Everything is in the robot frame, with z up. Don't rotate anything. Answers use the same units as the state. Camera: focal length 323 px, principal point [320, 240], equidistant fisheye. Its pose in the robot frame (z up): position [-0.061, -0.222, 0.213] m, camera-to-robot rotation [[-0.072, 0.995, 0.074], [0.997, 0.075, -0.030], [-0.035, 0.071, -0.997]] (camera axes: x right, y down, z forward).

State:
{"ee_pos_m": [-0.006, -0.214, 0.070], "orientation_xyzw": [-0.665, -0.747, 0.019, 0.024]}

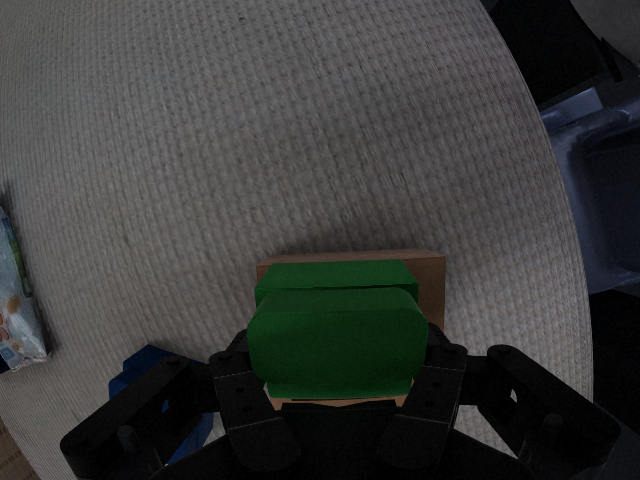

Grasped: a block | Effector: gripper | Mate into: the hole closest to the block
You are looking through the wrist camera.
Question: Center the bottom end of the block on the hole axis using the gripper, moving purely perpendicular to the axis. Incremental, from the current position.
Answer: [0.019, 0.007, 0.000]
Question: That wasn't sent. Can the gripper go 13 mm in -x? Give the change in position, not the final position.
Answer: [-0.013, 0.000, 0.000]
